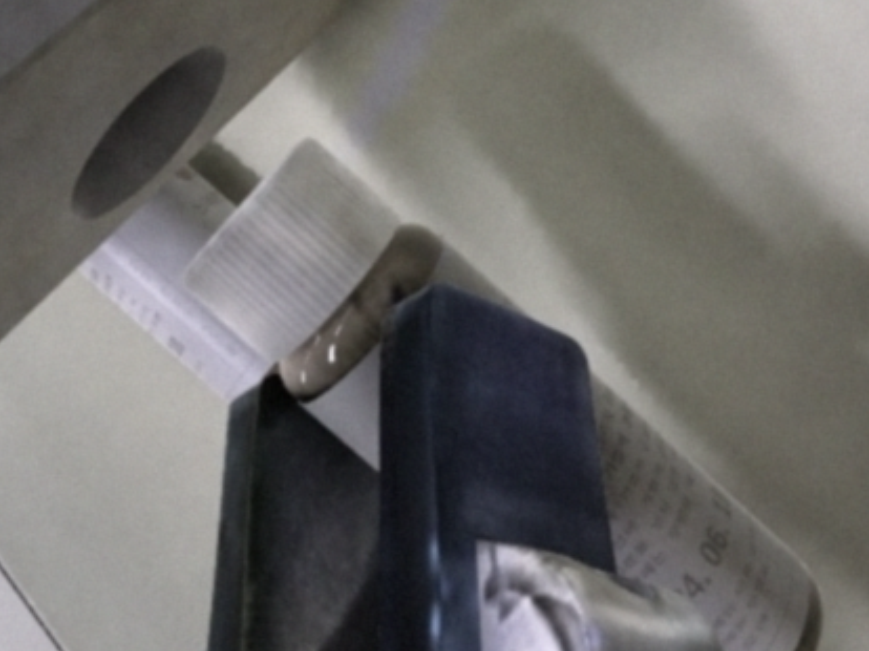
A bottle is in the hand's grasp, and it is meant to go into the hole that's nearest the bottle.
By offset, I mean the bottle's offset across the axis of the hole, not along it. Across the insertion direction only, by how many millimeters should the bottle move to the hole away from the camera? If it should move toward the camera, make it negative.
-1.8 mm
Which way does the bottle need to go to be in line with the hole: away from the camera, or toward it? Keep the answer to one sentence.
It needs to go toward the camera.
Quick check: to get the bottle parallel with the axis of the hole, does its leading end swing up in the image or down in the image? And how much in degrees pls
1° down
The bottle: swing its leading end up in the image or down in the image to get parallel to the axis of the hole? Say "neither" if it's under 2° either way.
neither
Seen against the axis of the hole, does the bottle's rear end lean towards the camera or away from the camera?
Away
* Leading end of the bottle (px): (242, 205)
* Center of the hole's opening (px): (151, 134)
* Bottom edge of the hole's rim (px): (77, 219)
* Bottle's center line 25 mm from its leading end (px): (413, 355)
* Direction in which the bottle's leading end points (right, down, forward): [-0.74, -0.66, -0.10]
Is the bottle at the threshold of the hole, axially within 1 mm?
No
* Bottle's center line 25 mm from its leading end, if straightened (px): (422, 356)
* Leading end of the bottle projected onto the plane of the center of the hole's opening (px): (158, 134)
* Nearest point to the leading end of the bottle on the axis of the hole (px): (237, 206)
